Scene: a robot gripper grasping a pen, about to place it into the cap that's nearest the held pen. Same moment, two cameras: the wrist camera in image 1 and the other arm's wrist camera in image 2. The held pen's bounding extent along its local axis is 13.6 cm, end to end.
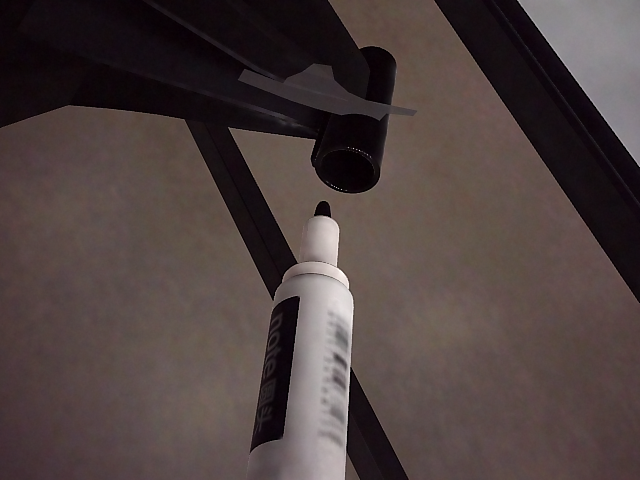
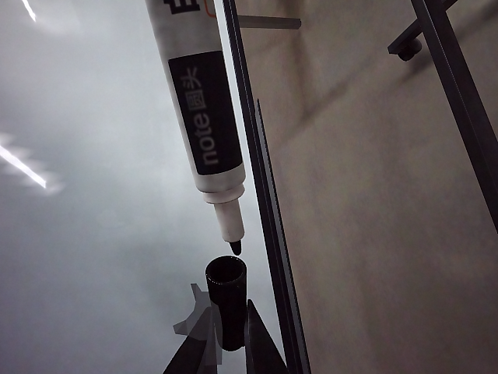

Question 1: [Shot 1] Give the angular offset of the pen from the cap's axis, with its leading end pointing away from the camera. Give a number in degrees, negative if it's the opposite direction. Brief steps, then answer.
If it were straight, the pen would be seen about 49° from end-on
It's seen about 43° from end-on
Its rear end leans 49 - 43 = 6° toward the camera, so its leading end points away from the camera
Answer: 6

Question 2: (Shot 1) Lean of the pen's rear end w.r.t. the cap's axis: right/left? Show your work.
Leading end at (324, 202)
50 mm back along its center line: (302, 407)
If it were straight, that would be at (266, 416)
The difference has a component of 32.3 px right
At about 5.94 px/mm, that's 32.3 / 5.94 = 5.4 mm
Its rear end leans asin(5.4 / 50) = 6° that way, so its leading end points left
Answer: right

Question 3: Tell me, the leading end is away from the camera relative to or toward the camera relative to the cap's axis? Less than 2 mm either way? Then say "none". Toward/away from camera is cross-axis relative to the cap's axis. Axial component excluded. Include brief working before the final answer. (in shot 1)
Shot 1: leading end at (324, 202), cap at (346, 171)
Shot 2: leading end at (238, 254), cap at (226, 269)
Let g be the gap along the axis, d the offset away from shot 1's camera, and s the offset to the right in shot 1
s ≈ -3.0 mm
In shot 1 it looks 7.6 mm out along the axis: 0.73 g + 0.69 d + 0.01 s = 7.6
In shot 2 it looks 4.3 mm across the axis (right is positive): 0.94 d - 0.33 s = 4.3
Solving: g = 7.1 mm, d = 3.5 mm
Answer: away
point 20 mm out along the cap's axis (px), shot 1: (328, 242)
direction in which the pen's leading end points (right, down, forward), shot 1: [0.07, -0.71, 0.70]
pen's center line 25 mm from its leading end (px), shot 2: (222, 186)
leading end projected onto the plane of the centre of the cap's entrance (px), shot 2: (238, 271)
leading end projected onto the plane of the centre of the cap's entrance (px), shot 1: (330, 178)

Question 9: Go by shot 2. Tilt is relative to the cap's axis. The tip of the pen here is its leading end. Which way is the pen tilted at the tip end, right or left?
Right

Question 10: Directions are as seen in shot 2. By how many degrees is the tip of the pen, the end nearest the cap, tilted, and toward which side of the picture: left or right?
8° to the right
